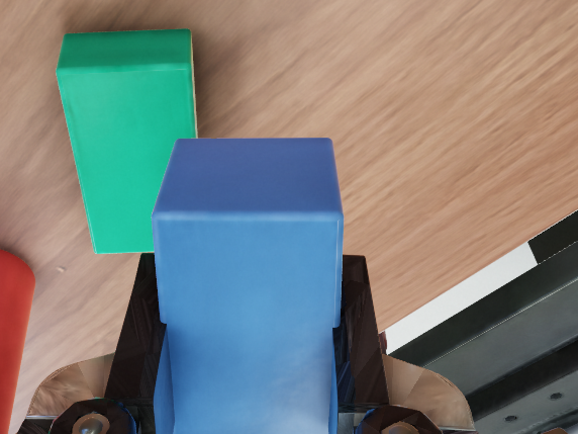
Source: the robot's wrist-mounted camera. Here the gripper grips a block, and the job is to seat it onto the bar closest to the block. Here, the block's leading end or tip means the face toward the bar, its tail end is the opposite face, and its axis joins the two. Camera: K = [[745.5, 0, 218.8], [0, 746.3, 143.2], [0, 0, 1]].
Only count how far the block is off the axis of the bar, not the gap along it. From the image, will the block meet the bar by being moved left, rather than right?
Yes
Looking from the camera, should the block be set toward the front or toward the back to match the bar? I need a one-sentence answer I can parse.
It should be set toward the back.
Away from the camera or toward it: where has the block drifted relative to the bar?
Toward it
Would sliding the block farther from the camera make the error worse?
No
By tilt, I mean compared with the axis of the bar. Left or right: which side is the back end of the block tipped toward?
Left
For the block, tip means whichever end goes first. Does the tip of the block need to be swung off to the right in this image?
No.
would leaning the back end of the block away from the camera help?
yes
